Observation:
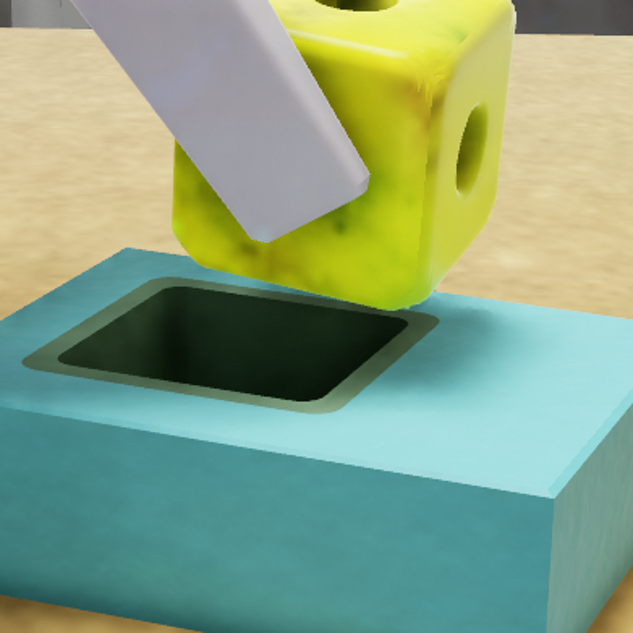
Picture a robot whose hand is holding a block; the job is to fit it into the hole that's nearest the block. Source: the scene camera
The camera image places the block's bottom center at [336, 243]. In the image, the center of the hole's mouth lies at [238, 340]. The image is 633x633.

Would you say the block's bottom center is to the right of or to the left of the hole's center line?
Right
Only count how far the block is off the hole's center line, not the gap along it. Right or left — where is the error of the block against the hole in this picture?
Right
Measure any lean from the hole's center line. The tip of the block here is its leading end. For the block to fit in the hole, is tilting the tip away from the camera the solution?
No
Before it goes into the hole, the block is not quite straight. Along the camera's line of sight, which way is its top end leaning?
Toward the camera
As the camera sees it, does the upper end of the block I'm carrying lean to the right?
Yes
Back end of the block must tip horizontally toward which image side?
Left
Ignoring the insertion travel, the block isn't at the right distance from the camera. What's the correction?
Bring it closer to the camera.
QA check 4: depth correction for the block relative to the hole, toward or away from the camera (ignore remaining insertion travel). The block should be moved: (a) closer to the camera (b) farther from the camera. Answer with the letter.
a
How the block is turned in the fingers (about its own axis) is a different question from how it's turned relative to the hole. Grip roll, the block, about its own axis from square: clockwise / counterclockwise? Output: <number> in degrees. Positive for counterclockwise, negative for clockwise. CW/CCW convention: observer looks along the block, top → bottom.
1
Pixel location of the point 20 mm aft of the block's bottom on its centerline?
[345, 110]
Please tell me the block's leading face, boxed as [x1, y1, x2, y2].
[167, 171, 494, 323]
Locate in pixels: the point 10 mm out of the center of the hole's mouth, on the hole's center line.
[238, 271]
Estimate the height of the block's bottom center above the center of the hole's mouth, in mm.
12.6
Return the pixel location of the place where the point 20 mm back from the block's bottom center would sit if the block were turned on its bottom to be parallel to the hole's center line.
[339, 103]
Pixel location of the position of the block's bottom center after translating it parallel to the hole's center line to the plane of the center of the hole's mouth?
[334, 328]
